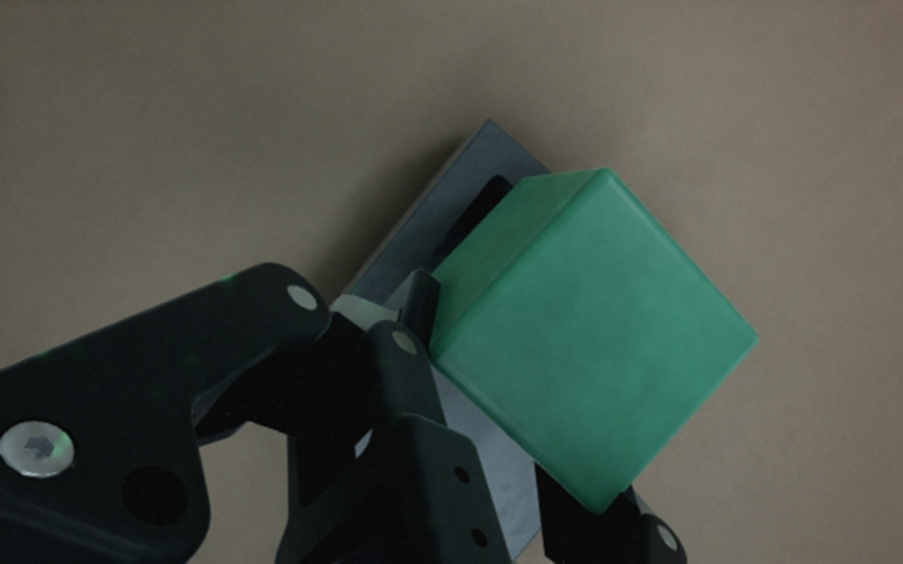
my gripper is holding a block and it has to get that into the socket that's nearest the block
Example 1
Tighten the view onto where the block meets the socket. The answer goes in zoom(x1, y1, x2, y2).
zoom(350, 110, 750, 510)
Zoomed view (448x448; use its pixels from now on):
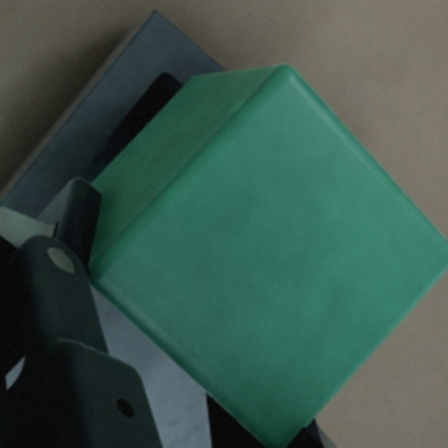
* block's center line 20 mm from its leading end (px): (223, 236)
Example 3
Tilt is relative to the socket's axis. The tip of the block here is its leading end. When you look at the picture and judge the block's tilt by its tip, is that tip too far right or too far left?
The tip is too far left.
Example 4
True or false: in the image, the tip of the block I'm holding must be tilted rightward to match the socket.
True
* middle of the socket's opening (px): (177, 211)
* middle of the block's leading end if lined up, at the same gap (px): (186, 218)
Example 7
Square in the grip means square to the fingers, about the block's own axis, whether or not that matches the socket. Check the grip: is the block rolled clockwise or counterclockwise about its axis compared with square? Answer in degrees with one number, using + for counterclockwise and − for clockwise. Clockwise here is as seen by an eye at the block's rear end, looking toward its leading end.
-6.0
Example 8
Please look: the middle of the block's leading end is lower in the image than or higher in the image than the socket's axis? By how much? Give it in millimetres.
lower, 1 mm
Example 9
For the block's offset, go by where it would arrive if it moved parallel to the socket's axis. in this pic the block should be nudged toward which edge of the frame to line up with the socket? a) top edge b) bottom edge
a
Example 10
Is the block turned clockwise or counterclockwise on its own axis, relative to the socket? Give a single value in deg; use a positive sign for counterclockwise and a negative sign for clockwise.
-5.4
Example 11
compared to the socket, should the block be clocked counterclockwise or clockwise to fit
counterclockwise
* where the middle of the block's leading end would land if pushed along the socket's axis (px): (184, 215)
